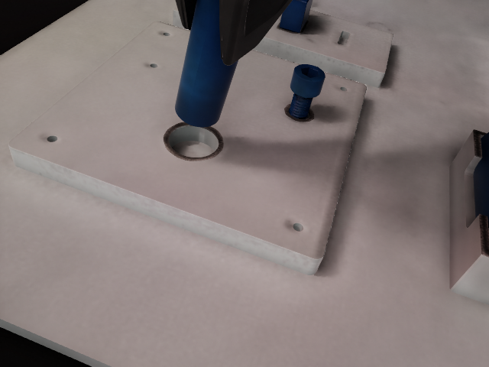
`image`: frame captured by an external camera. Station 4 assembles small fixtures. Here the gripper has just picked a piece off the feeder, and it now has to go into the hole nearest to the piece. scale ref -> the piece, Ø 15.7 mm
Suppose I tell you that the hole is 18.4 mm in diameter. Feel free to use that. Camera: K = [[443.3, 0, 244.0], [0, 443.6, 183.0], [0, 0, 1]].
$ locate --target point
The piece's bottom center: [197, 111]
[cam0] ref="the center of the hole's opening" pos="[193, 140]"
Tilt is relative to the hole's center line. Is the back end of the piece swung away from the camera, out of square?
No

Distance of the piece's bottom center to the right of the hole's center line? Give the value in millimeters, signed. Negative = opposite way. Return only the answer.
0

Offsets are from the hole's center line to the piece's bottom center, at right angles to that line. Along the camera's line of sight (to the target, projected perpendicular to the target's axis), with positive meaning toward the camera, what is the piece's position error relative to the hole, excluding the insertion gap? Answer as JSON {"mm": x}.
{"mm": 3}
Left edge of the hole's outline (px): [168, 138]
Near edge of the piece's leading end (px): [195, 127]
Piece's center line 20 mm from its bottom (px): [209, 65]
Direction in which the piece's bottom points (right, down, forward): [-0.27, 0.58, 0.77]
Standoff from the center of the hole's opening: 16 mm
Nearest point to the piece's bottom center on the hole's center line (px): [197, 105]
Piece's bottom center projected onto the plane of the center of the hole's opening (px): [194, 146]
